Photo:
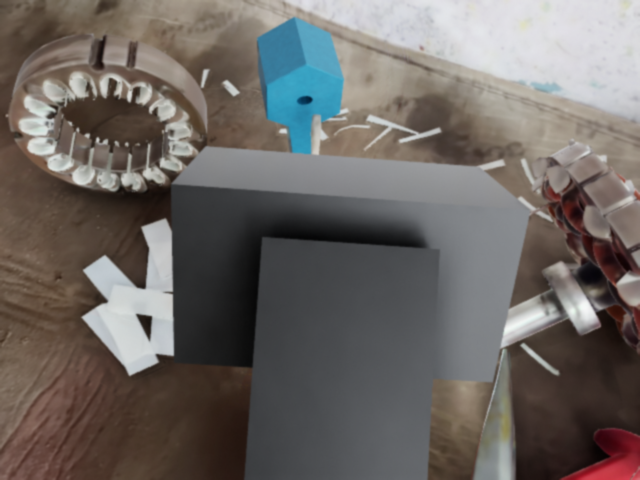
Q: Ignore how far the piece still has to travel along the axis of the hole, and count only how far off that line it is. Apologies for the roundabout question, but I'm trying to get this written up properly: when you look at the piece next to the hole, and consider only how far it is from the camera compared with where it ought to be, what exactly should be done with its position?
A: Move it closer to the camera
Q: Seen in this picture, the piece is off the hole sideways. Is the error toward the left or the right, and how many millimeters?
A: Toward the right, 3.8 mm
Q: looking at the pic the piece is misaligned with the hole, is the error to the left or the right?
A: to the right
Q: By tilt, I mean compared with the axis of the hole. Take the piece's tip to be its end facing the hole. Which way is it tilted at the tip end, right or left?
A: right
